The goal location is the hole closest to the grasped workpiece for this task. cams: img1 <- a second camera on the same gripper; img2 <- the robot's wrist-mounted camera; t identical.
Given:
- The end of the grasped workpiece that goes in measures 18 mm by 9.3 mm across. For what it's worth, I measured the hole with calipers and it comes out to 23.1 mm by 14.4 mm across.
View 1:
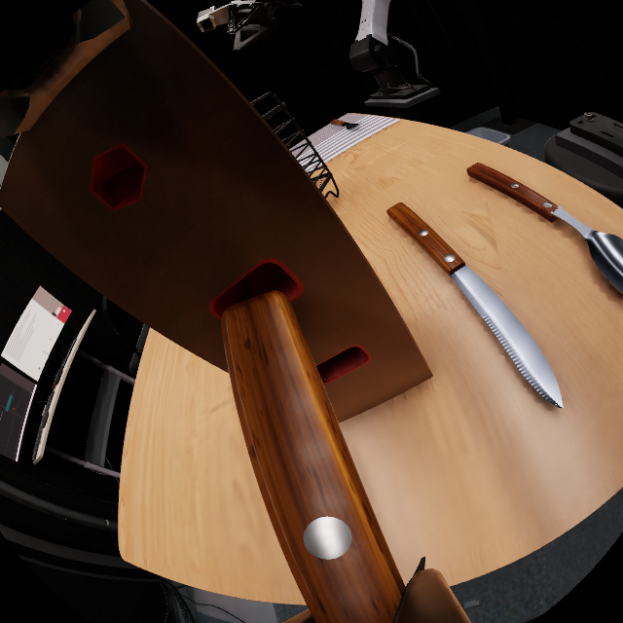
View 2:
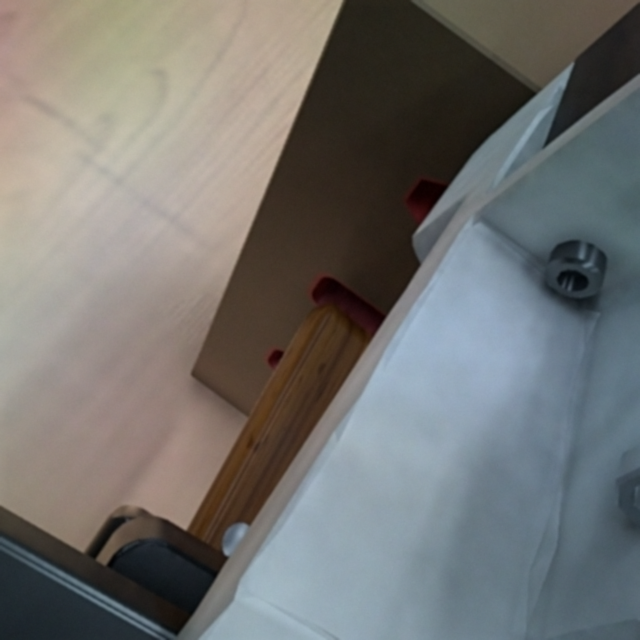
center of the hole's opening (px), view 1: [255, 298]
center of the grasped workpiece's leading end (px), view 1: [253, 304]
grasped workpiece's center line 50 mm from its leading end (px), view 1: [318, 506]
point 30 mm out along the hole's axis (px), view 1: [261, 399]
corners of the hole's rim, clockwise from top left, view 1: [207, 306], [271, 257], [304, 291], [243, 332]
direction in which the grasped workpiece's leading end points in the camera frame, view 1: [-0.33, -0.68, 0.65]
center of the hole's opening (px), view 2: [355, 314]
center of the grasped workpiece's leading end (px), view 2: [350, 319]
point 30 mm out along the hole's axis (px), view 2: [286, 412]
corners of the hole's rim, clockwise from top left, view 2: [324, 271], [407, 331], [383, 354], [307, 298]
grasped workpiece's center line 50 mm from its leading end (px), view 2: [242, 513]
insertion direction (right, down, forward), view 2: [0.52, -0.70, 0.49]
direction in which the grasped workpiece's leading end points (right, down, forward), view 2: [0.46, -0.80, 0.38]
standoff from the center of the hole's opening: 2.1 mm
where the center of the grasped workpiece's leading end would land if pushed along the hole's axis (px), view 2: [355, 313]
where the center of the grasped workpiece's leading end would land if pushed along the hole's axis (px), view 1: [253, 298]
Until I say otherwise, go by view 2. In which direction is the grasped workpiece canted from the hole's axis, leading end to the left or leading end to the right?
left
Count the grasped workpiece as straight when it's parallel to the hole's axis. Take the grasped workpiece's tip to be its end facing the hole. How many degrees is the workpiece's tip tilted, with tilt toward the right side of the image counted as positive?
-6°
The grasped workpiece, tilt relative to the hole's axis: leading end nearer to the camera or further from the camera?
nearer
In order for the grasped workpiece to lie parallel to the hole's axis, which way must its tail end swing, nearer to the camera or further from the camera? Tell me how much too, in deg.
nearer, 7 deg
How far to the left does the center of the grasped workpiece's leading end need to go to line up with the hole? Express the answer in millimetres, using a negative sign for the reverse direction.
-0.3
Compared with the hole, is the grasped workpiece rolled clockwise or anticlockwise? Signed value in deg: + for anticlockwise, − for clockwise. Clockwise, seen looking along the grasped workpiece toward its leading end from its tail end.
-24
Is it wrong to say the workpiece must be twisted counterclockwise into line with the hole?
No
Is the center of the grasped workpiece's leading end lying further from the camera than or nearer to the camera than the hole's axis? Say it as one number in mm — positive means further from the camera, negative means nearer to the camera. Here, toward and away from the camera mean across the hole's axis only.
-0.3
